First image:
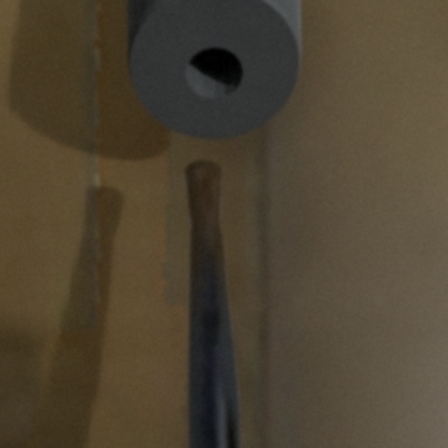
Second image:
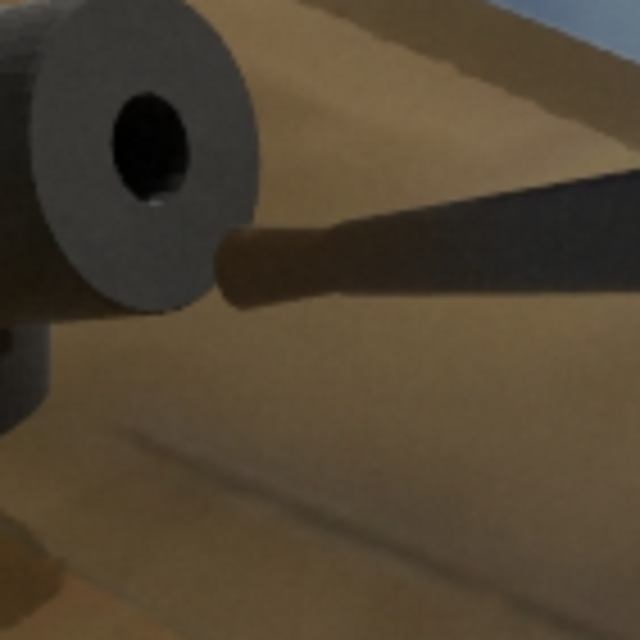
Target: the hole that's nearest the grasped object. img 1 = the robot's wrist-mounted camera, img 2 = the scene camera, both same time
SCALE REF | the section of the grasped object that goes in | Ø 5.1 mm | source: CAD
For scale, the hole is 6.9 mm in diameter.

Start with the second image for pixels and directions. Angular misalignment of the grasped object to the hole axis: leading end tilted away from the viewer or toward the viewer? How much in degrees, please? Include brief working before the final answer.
If it were straight, the grasped object would be seen about 48° from end-on
It's seen about 48° from end-on
Its tail end leans 48 - 48 = 0°
Final answer: 0°
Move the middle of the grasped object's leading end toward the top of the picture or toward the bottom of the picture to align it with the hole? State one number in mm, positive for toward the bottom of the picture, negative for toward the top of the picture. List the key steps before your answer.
Leading end at (242, 268), hole at (151, 148)
Gap along the axis ≈ 6.4 mm
Pushed straight in, it lands at (167, 275)
Its miss has a component of 128.7 px toward the bottom of the picture
Scale that way ≈ 16.07 px/mm
Offset = 128.7 / 16.07 = 8.0 mm
Final answer: -8.0
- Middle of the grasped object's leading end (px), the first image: (203, 173)
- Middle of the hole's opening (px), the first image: (214, 74)
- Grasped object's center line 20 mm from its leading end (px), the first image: (207, 324)
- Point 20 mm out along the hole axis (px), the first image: (217, 240)
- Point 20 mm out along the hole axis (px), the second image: (399, 114)
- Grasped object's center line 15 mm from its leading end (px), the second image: (437, 251)
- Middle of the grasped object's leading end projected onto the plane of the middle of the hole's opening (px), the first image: (202, 126)
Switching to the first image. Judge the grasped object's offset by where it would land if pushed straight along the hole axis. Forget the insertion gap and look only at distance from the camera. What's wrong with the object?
Too far from the camera.
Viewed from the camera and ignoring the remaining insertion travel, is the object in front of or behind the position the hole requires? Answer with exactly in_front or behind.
behind
